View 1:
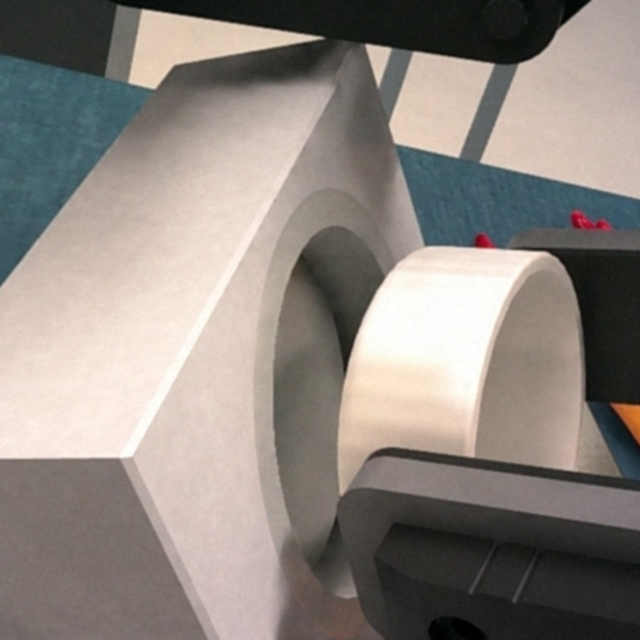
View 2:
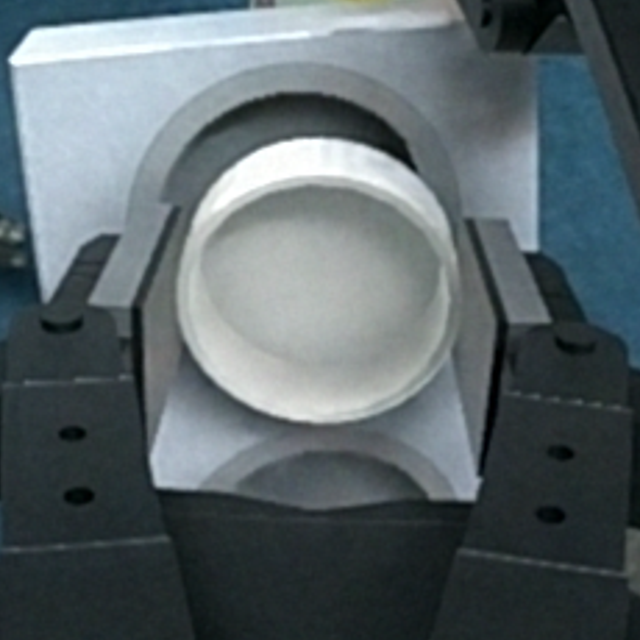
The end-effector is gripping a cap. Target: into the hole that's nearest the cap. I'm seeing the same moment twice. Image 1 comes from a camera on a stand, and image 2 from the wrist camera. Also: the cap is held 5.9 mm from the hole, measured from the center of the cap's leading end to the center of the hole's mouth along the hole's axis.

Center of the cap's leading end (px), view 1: (408, 410)
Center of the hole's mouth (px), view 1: (350, 408)
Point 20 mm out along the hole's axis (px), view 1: (515, 404)
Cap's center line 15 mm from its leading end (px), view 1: (528, 428)
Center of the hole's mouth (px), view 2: (297, 229)
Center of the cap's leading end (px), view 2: (321, 258)
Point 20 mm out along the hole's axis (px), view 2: (313, 276)
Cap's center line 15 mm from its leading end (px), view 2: (318, 304)
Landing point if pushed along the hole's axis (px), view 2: (316, 245)
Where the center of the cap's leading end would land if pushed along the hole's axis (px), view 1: (363, 411)
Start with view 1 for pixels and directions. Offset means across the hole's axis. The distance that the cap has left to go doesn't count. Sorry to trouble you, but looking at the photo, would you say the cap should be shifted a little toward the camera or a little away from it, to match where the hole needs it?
toward
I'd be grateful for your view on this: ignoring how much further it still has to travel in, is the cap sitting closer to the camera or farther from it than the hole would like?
farther
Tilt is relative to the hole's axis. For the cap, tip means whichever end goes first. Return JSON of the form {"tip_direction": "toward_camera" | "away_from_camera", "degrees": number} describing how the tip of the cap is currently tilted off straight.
{"tip_direction": "away_from_camera", "degrees": 4.5}
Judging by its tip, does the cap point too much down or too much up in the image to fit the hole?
up
